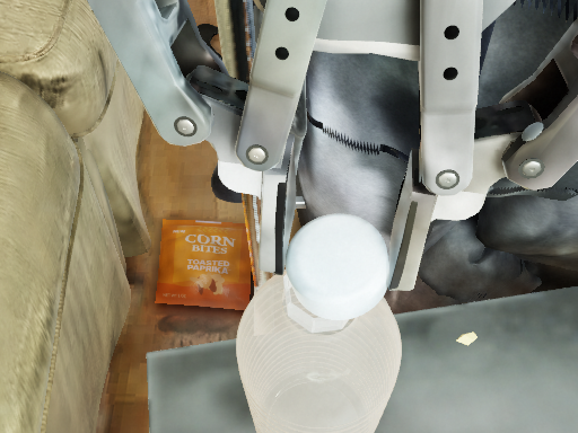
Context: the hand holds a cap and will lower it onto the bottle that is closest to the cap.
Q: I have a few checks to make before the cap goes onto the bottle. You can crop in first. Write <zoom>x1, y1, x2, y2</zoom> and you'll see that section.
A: <zoom>220, 180, 420, 380</zoom>
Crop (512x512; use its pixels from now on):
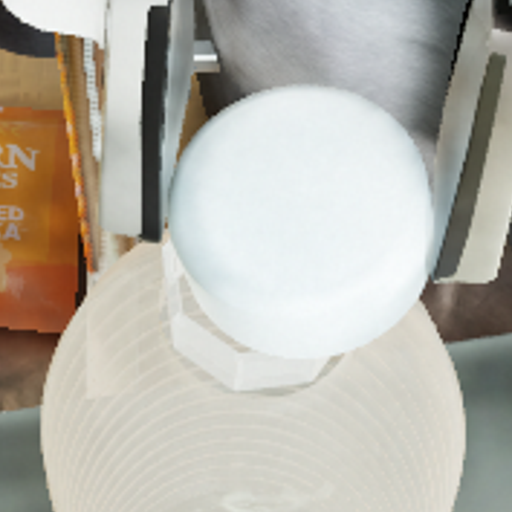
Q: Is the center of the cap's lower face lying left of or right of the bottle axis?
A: right
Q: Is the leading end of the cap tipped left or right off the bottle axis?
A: right
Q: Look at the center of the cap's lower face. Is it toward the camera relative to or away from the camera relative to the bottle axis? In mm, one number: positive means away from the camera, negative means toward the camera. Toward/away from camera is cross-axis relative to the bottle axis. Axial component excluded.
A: +2
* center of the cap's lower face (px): [308, 243]
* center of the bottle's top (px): [260, 270]
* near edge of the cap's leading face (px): [295, 360]
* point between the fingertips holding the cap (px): [302, 209]
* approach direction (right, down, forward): [0.01, 0.52, 0.86]
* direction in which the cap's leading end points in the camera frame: [0.20, 0.53, 0.82]
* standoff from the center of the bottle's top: 5 mm
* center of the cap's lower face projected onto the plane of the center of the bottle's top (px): [305, 260]
